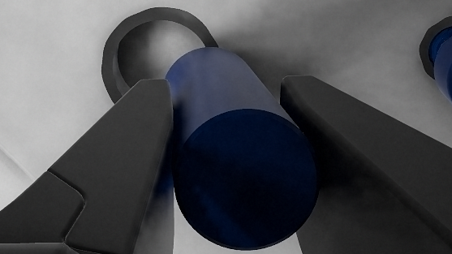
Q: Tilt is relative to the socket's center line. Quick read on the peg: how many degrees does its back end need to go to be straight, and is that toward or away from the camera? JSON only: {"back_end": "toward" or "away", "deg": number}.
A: {"back_end": "away", "deg": 6}

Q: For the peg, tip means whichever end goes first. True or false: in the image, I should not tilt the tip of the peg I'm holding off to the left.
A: True

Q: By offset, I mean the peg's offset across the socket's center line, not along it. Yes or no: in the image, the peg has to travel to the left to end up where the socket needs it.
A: Yes

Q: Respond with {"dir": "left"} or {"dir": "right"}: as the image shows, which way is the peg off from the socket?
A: {"dir": "right"}

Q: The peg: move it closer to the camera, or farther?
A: Closer
